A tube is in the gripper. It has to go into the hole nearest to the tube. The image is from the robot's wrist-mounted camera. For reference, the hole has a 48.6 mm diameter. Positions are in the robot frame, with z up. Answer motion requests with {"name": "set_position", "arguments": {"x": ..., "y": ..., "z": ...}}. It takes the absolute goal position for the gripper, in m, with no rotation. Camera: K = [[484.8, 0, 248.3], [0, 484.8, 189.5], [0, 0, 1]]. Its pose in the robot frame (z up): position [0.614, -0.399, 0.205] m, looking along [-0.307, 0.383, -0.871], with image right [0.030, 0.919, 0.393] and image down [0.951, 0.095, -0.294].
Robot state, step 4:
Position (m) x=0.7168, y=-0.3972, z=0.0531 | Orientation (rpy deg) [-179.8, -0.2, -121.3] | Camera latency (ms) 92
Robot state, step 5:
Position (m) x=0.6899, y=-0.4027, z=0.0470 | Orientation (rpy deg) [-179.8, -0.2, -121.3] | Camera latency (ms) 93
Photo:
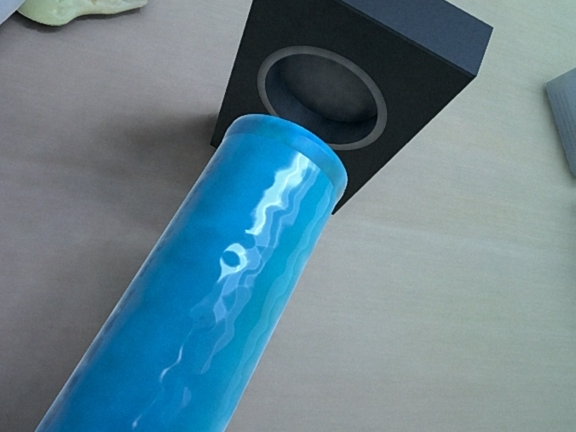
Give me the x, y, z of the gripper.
x=0.6899, y=-0.4027, z=0.0470
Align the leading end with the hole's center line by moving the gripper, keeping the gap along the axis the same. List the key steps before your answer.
Now at x=0.6899, y=-0.4027, z=0.0470
Move by x=0.0011, y=0.0018, z=-0.0071
x: 0.6899 + 0.0011 = 0.6910
y: -0.4027 + 0.0018 = -0.4009
z: 0.0470 - 0.0071 = 0.0399
Answer: {"name": "set_position", "arguments": {"x": 0.6910, "y": -0.4009, "z": 0.0399}}
